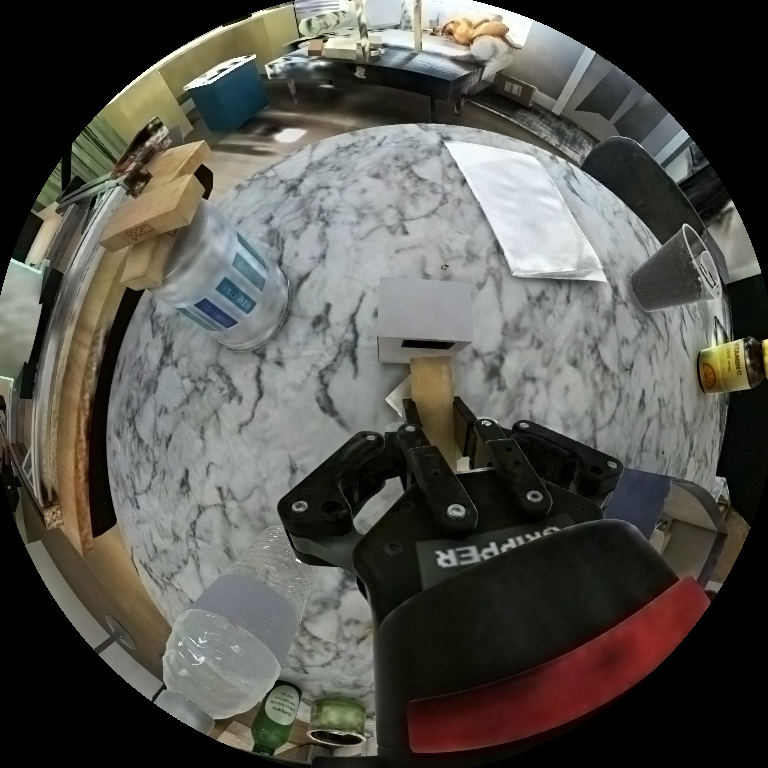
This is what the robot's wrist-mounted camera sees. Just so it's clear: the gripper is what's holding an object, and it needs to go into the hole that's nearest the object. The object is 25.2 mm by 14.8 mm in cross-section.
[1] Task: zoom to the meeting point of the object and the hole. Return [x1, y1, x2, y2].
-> [340, 320, 510, 490]
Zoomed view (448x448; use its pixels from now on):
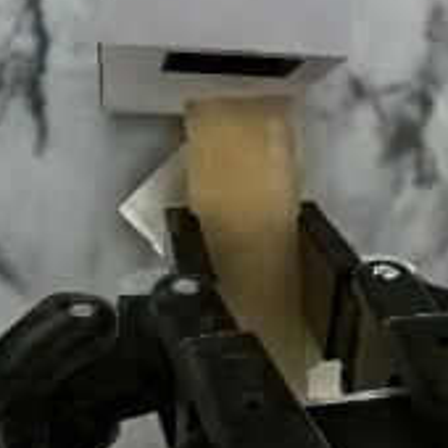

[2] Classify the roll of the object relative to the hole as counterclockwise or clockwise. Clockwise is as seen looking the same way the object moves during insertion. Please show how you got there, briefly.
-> Across its leading end, its midline runs from (184, 106) to (289, 100)
Matched to the hole, that would run from (184, 104) to (288, 101)
So it's rolled about 9° counterclockwise
Final answer: Counterclockwise

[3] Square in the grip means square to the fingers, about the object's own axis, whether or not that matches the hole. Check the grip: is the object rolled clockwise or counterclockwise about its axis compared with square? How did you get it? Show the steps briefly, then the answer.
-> Across its leading end, its midline runs from (184, 106) to (289, 100)
Square in the fingers, that would run from (185, 104) to (287, 101)
So it's rolled about 10° counterclockwise
Final answer: Counterclockwise

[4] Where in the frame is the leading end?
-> (237, 103)

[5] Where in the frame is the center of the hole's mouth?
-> (230, 65)

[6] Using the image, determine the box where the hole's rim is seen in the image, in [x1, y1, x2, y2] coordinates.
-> [167, 53, 298, 77]

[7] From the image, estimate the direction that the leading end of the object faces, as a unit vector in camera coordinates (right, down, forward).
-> [-0.04, -0.99, 0.11]

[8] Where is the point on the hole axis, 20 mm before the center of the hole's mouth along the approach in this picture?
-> (229, 152)

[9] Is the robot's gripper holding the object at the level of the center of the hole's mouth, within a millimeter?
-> No

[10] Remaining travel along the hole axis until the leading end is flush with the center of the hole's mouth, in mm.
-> 7.3 mm

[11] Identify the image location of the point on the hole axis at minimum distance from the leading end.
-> (229, 96)

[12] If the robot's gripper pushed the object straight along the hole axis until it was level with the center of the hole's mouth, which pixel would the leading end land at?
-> (237, 73)

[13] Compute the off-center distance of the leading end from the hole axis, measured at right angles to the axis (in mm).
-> 7.9
